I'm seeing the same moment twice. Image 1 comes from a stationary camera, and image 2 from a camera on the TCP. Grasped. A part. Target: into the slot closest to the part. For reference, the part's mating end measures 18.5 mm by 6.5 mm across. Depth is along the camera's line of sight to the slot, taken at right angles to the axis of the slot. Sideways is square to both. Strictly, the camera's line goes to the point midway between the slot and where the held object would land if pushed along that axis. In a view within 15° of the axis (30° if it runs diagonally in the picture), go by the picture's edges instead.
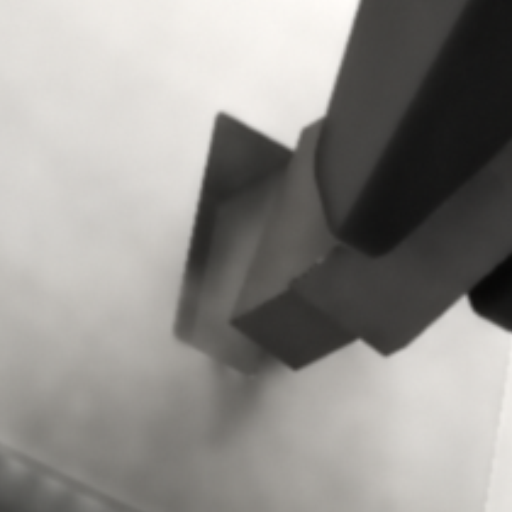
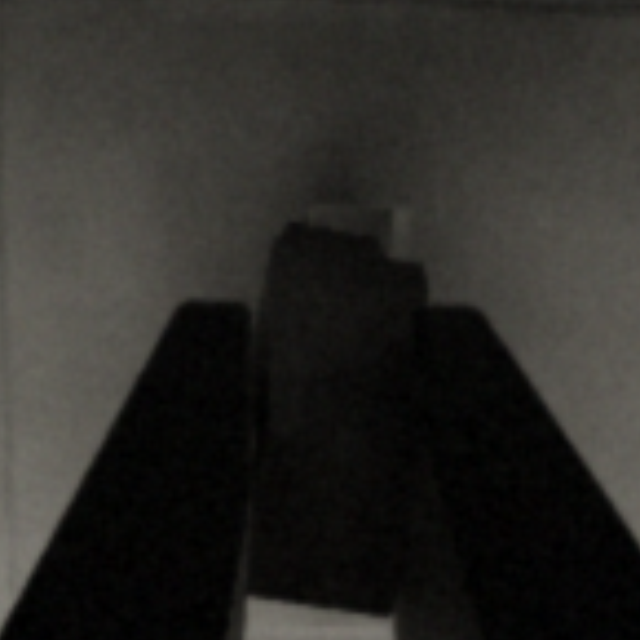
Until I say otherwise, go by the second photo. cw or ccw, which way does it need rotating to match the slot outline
ccw
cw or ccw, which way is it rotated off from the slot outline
cw
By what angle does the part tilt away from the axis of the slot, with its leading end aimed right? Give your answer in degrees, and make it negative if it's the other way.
0
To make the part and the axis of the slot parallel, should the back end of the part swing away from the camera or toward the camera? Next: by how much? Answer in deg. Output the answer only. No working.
away, 1°
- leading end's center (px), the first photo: (299, 248)
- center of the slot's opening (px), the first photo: (237, 243)
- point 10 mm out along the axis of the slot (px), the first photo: (319, 196)
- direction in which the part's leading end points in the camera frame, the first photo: [-0.60, 0.29, 0.74]
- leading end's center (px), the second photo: (305, 353)
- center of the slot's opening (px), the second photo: (352, 336)
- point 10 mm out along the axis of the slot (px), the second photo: (365, 392)
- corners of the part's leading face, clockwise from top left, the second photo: (286, 220), (379, 237), (322, 477), (234, 462)
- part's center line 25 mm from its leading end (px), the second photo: (329, 522)
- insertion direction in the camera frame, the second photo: [-0.03, -0.30, 0.95]
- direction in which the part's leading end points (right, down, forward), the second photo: [-0.03, -0.28, 0.96]
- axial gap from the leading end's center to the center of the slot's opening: 3 mm
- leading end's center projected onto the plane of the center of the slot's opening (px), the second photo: (303, 338)
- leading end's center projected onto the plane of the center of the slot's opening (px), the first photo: (276, 261)
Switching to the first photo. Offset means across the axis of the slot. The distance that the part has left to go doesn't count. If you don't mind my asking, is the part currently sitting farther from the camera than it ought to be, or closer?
farther
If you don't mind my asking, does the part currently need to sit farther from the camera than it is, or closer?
closer
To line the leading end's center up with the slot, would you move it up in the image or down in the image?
up
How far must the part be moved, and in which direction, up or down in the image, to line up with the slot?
3 mm up
